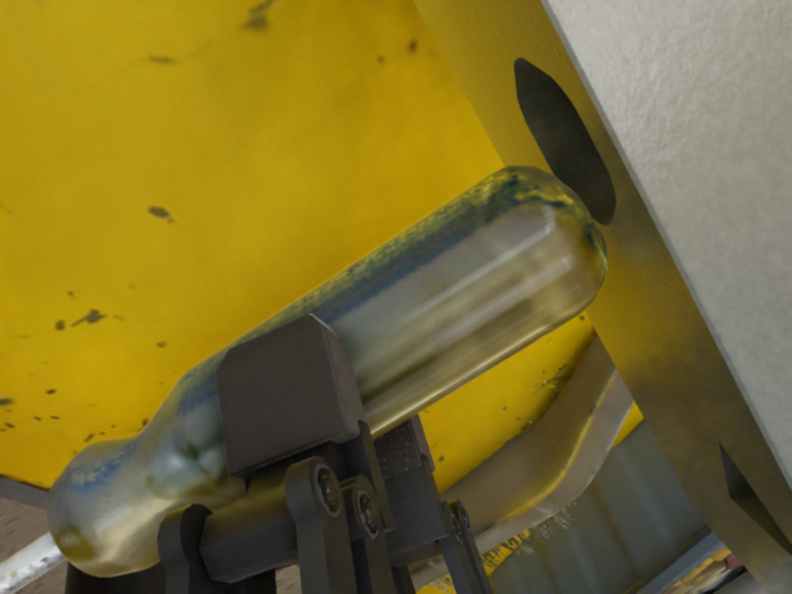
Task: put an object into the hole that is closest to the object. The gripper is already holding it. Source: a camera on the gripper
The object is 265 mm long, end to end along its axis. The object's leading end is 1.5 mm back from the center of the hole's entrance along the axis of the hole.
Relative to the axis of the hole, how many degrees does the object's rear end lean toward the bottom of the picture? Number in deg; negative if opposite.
+2

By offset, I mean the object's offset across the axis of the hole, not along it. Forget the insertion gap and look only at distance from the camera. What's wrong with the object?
Too far from the camera.

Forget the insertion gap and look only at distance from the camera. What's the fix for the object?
Move it toward the camera.
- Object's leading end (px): (581, 215)
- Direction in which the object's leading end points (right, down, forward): [0.84, -0.54, -0.09]
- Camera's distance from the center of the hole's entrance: 9.8 cm
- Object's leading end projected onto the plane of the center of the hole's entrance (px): (589, 211)
